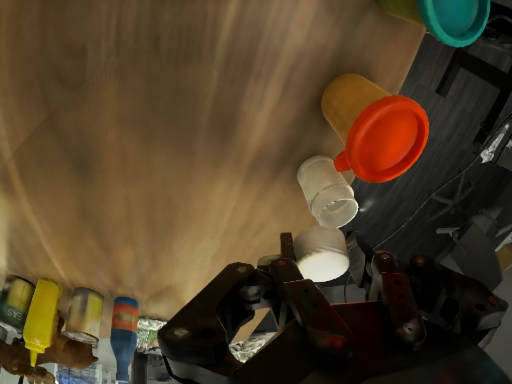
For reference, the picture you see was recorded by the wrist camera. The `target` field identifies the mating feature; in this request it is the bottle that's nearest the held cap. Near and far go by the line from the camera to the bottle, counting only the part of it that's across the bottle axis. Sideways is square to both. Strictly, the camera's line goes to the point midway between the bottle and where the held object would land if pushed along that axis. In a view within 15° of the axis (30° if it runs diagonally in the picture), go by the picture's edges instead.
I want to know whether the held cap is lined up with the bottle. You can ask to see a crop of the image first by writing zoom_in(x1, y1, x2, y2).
zoom_in(210, 150, 380, 320)
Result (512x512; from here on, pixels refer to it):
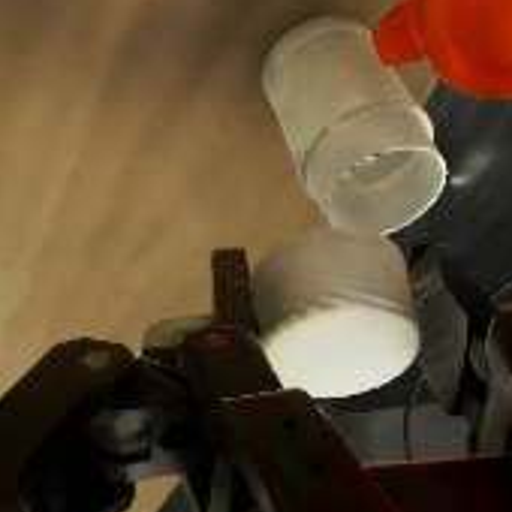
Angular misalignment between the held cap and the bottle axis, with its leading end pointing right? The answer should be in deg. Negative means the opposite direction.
9
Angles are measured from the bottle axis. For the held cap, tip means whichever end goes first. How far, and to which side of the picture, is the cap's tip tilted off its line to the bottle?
9° to the right
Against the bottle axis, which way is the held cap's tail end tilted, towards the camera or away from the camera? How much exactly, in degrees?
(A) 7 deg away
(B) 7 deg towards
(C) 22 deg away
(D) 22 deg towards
B
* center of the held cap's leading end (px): (327, 279)
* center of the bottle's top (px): (387, 195)
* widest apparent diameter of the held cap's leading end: 157 px
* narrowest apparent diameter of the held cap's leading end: 96 px
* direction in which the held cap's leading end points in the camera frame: [0.03, -0.65, 0.76]
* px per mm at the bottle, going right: 4.5
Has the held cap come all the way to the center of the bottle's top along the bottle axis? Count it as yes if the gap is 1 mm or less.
no
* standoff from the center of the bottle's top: 16 mm
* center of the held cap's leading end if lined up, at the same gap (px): (413, 248)
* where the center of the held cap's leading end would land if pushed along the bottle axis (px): (306, 223)
